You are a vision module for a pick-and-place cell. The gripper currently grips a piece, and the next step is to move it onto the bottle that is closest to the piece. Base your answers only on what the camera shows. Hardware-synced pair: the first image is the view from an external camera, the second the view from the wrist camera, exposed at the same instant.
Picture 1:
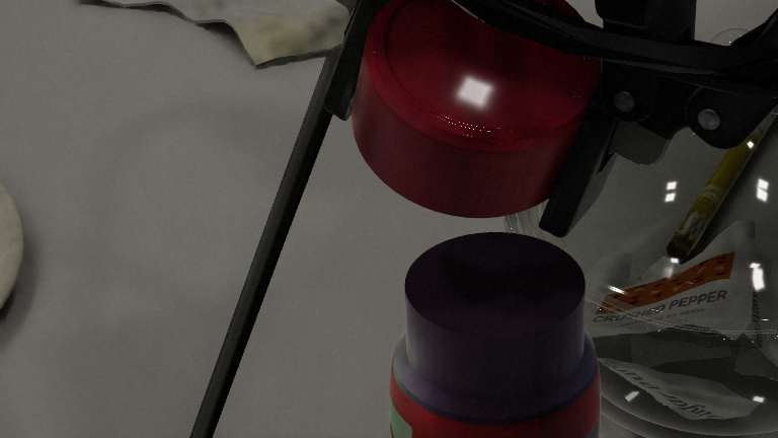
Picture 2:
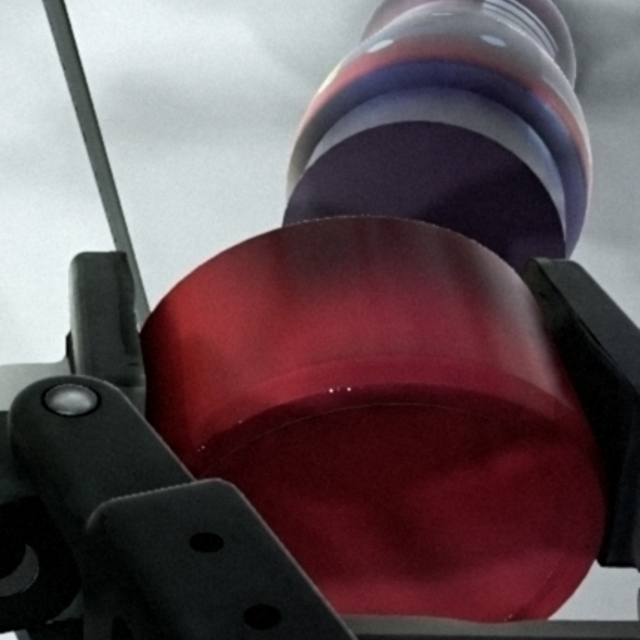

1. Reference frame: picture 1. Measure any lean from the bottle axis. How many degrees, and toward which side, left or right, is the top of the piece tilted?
10 degrees, right
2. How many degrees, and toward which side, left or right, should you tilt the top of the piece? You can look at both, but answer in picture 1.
10 degrees, left
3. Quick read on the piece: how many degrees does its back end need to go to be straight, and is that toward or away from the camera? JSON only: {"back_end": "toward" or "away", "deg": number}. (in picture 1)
{"back_end": "away", "deg": 19}
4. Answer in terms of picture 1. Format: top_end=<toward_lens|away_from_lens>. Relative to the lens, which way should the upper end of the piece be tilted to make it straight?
top_end=away_from_lens
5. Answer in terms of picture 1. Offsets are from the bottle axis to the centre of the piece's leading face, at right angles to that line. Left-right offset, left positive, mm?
6.2 mm
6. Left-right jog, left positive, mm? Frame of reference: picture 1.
-6.2 mm
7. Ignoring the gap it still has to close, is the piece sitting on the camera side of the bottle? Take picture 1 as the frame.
No
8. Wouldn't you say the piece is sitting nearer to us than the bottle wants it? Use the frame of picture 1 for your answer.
No
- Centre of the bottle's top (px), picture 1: [494, 283]
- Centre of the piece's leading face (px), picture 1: [466, 128]
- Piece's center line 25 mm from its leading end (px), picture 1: [485, 57]
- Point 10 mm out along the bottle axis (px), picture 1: [494, 247]
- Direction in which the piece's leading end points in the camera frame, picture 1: [-0.14, 0.59, 0.80]
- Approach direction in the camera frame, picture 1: [0.02, 0.82, 0.57]
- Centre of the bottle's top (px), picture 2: [417, 252]
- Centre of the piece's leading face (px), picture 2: [332, 380]
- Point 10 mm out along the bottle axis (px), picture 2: [410, 278]
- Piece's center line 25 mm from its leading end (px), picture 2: [363, 536]
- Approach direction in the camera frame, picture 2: [0.33, -0.37, 0.87]
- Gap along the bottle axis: 41.5 mm
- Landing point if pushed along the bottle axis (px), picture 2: [373, 252]
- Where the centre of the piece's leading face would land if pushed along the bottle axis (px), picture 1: [468, 278]
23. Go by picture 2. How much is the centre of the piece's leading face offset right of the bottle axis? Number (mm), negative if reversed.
-6.2
